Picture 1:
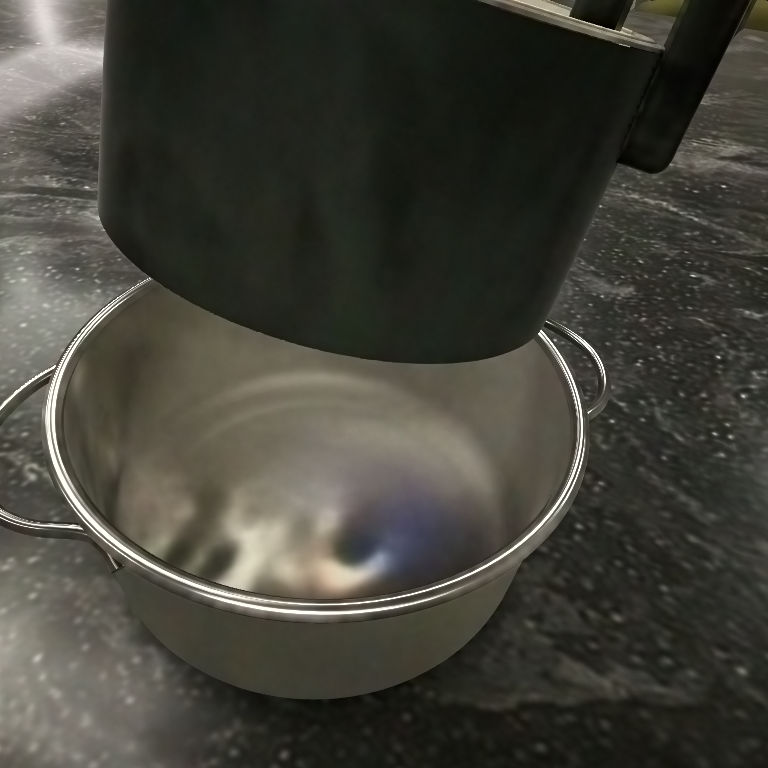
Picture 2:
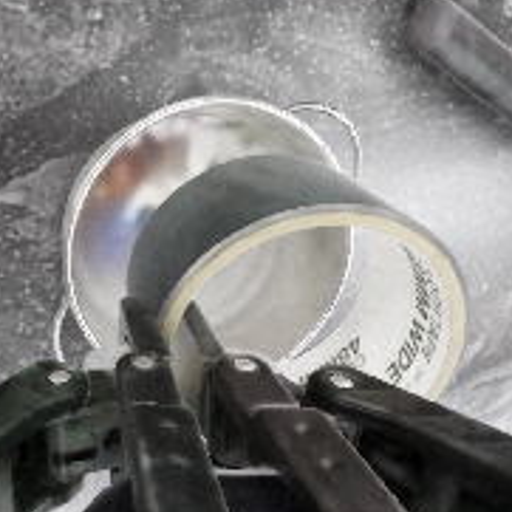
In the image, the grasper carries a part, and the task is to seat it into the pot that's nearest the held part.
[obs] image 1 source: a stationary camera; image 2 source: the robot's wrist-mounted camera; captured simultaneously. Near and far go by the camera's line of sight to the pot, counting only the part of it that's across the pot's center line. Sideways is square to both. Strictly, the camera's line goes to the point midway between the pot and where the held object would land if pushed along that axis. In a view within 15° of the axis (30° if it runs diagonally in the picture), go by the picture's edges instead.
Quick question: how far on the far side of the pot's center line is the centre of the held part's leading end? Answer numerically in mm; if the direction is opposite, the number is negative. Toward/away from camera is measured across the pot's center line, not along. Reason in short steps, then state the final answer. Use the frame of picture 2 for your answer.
Picture 2: leading end at (253, 279), pot at (214, 255)
Picture 1: leading end at (337, 236), pot at (327, 373)
Let g be the gap along the axis, d the offset away from picture 2's camera, and s the offset downward in picture 2
s ≈ 0.3 mm
In picture 2 it looks 15.3 mm out along the axis: 0.44 g + 0.9 d = 15.3
In picture 1 it looks 27.1 mm out along the axis: 0.75 g + 0.53 d + 0.4 s = 27.1
Solving: g = 36.6 mm, d = -0.9 mm
Final answer: -0.9

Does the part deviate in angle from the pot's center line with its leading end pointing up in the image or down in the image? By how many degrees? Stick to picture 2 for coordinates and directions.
13° up

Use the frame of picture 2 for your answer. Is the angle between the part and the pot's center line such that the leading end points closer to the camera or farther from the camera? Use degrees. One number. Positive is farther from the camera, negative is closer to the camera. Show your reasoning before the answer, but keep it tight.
Leading end at (253, 279)
30 mm back along its center line: (283, 324)
If it were straight, that would be at (298, 306)
The difference has a component of 1.2 px closer to the camera
At about 2.94 px/mm, that's 1.2 / 2.94 = 0.4 mm
Its rear end leans asin(0.4 / 30) = 1° that way, so its leading end points farther from the camera
Final answer: 1
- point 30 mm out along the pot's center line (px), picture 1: (332, 263)
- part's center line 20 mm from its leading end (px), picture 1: (362, 136)
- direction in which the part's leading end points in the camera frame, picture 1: [-0.27, 0.80, 0.54]
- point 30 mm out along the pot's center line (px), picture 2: (247, 274)
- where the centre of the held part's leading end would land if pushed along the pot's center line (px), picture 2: (212, 255)
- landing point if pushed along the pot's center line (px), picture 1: (330, 374)

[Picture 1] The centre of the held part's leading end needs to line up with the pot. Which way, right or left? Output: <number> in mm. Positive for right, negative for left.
-0.7
